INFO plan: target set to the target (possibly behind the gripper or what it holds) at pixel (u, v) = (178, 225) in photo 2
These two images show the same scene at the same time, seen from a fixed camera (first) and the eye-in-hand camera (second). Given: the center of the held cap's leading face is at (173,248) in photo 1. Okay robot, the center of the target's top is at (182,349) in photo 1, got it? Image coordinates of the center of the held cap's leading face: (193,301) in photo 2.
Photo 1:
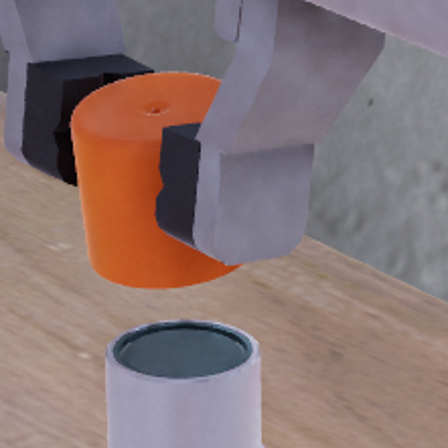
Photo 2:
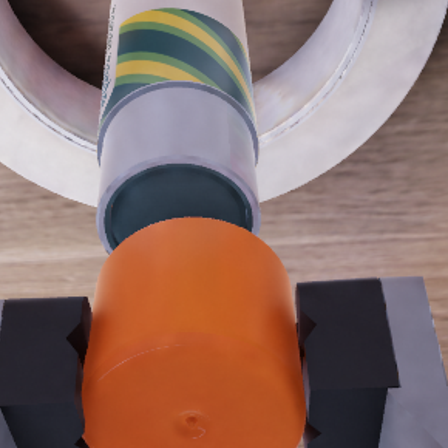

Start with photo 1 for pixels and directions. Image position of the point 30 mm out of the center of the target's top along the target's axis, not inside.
(179,170)

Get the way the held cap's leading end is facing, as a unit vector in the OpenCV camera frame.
[0.10, 0.85, 0.52]

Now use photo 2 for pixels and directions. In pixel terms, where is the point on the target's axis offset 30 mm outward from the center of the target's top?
(179,375)

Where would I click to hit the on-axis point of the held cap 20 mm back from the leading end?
(191,400)

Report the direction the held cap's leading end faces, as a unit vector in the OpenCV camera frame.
[0.03, -0.60, 0.80]

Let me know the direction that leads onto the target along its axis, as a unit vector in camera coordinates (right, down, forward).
[0.01, -0.70, 0.72]

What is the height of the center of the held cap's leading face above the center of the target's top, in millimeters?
16.5 mm

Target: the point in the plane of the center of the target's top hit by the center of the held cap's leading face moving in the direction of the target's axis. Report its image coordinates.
(191,224)

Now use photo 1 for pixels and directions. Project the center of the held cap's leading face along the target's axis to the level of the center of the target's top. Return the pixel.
(175,345)

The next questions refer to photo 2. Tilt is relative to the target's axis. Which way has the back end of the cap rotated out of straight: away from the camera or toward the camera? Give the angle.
Toward the camera, 7°

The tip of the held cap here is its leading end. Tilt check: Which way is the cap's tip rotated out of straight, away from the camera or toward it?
The tip is rotated 7° away from the camera.

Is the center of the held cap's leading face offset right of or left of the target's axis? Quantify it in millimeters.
right, 1.9 mm

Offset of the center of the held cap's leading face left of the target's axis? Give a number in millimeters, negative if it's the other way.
-1.9

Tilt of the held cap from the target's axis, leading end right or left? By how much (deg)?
right, 1°

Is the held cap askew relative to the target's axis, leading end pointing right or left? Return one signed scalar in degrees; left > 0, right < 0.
-1

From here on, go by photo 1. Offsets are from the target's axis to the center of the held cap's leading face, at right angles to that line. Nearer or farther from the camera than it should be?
farther

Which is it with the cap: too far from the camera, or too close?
Too far from the camera, 1.6 mm.

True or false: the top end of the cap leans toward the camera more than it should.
True

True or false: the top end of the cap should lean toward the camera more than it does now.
False

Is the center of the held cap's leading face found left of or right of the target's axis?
left

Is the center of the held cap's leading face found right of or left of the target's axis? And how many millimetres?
left, 1.1 mm
